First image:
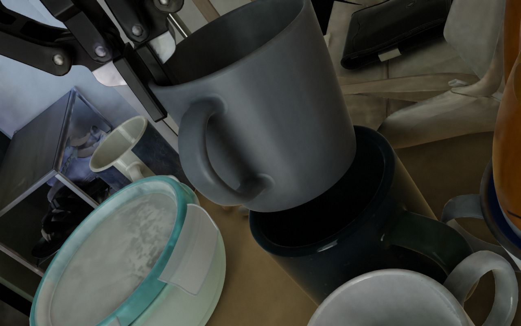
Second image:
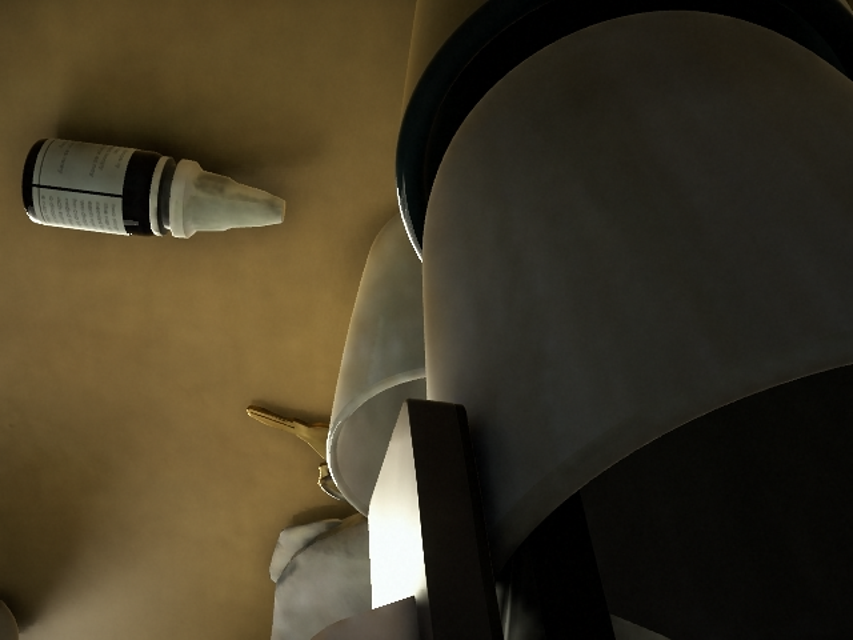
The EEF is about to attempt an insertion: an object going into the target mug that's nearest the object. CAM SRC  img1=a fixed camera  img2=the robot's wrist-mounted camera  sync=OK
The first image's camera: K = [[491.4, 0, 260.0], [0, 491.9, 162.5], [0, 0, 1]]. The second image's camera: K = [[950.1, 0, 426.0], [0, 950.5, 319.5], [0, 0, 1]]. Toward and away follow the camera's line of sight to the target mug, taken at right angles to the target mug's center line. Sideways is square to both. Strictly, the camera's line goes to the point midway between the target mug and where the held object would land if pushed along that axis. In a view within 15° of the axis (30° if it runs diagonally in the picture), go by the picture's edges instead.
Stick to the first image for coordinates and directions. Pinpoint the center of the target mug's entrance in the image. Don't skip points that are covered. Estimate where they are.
(314, 183)
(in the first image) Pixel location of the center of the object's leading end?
(294, 166)
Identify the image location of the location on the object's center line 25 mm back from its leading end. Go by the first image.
(275, 132)
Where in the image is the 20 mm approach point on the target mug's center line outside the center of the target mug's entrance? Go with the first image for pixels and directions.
(297, 161)
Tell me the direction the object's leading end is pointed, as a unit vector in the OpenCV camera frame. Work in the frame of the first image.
[0.43, 0.76, 0.49]
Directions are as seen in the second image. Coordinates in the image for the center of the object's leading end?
(633, 210)
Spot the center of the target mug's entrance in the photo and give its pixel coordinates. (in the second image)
(635, 190)
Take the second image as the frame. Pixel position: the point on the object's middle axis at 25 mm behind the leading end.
(675, 296)
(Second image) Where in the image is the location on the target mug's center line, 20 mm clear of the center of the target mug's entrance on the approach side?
(647, 252)
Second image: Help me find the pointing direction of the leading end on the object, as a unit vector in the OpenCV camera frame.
[-0.10, -0.64, 0.76]
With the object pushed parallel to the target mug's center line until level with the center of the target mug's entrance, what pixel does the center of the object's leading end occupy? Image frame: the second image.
(625, 165)
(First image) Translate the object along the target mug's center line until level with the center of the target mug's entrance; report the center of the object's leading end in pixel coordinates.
(307, 182)
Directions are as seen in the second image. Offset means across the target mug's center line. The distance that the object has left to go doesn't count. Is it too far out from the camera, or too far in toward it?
Too far in toward the camera, 6.2 mm.
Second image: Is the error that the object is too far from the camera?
No
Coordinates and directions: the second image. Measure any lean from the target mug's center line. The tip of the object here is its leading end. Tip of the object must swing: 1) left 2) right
2
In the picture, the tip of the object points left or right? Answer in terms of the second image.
left
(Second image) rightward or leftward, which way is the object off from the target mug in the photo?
leftward
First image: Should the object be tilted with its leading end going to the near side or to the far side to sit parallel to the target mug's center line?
Far side
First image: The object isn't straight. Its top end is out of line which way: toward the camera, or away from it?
away
